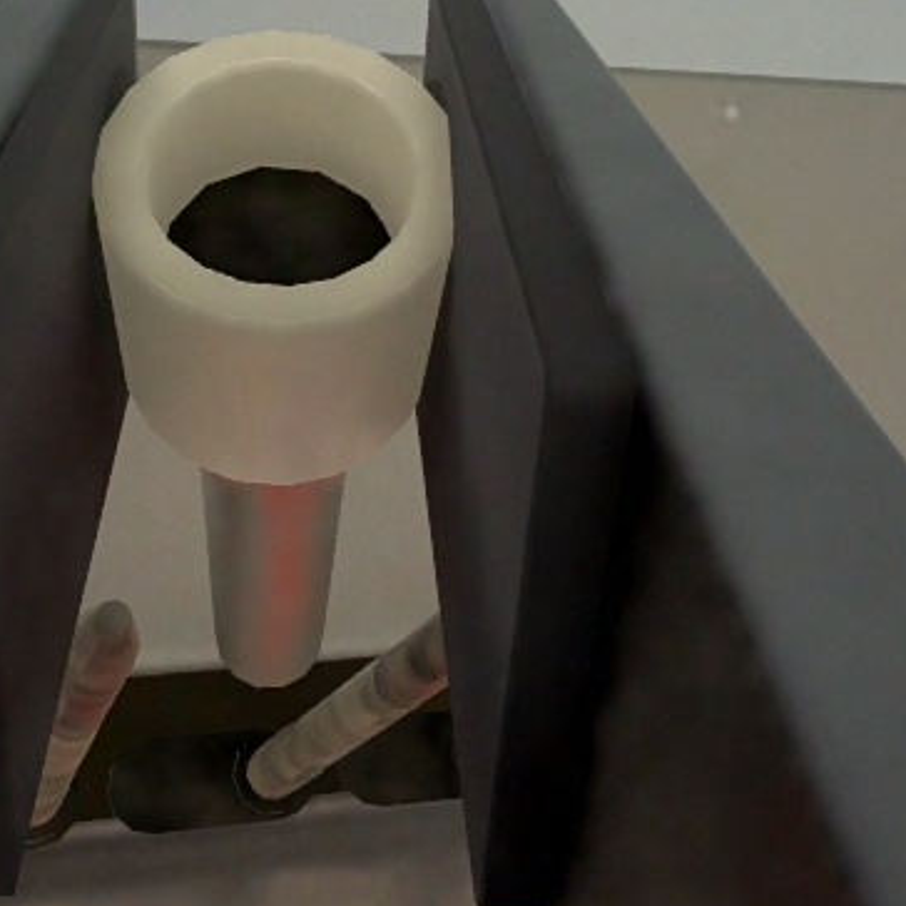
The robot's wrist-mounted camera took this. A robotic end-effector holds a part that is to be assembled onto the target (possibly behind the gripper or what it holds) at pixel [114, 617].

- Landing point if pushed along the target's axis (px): (260, 643)
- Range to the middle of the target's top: 15.5 cm
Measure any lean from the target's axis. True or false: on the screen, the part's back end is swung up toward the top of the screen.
True
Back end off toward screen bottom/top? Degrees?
Toward screen top, 3°
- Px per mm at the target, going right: 8.9
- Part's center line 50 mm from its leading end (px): (274, 441)
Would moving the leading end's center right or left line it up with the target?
Left
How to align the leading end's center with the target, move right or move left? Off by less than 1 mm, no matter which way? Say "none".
Left
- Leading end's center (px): (269, 633)
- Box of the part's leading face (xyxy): [215, 581, 323, 687]
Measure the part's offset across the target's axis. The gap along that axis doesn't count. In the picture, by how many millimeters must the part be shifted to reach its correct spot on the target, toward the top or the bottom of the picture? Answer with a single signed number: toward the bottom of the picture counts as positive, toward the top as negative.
-1.8 mm
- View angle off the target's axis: 16°
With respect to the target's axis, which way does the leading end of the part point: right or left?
Right
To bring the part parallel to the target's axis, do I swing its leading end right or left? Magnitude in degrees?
Left, 12°
